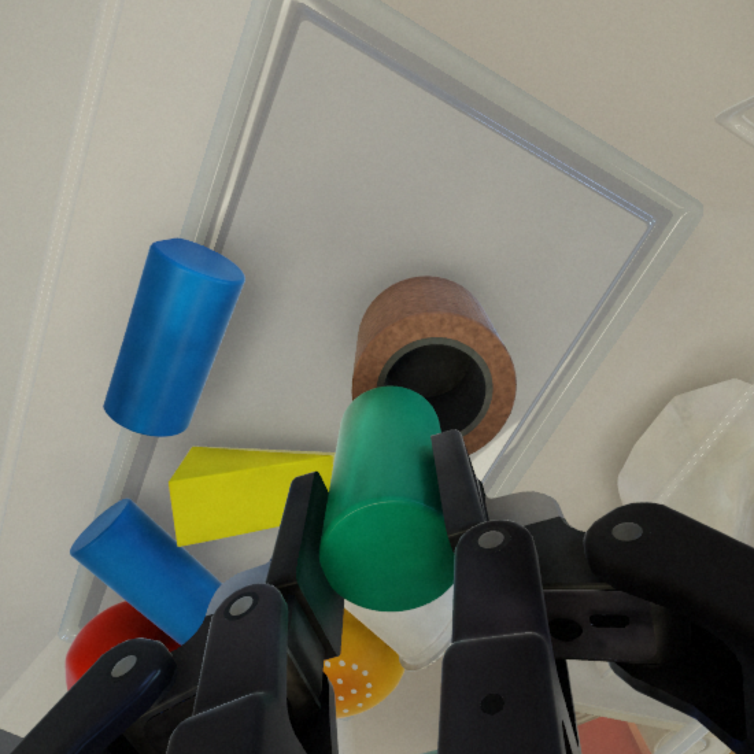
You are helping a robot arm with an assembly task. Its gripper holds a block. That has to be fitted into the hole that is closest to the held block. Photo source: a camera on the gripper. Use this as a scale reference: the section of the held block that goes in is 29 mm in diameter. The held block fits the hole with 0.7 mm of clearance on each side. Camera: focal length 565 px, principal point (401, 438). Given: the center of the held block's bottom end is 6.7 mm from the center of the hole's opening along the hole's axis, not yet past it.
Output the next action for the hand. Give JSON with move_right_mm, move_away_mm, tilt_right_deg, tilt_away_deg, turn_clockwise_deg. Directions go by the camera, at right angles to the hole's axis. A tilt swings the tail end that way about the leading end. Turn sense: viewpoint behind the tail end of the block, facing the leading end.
{"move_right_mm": 14.1, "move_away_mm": -6.9, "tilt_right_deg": 0, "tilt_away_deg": 1, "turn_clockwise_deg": 0}
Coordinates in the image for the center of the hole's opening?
(434, 393)
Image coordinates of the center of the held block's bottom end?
(389, 429)
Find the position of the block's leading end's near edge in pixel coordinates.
(383, 383)
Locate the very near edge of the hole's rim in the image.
(430, 344)
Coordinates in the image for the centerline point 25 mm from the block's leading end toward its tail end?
(390, 473)
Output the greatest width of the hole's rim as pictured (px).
104
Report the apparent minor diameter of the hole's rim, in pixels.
94
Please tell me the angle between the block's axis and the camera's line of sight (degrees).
26
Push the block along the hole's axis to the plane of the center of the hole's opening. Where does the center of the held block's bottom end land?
(389, 419)
